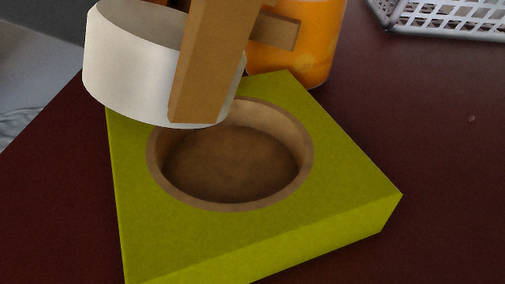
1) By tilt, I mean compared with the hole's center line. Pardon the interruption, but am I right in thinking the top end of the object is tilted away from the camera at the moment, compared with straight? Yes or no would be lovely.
Yes

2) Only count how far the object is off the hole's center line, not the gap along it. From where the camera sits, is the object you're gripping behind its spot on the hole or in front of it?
Behind

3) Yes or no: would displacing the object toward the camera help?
Yes

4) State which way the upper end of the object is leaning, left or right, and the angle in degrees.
Right, 19 degrees

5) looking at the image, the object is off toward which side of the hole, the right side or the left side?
the left side

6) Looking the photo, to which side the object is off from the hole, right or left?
Left

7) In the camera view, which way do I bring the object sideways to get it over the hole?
To the right
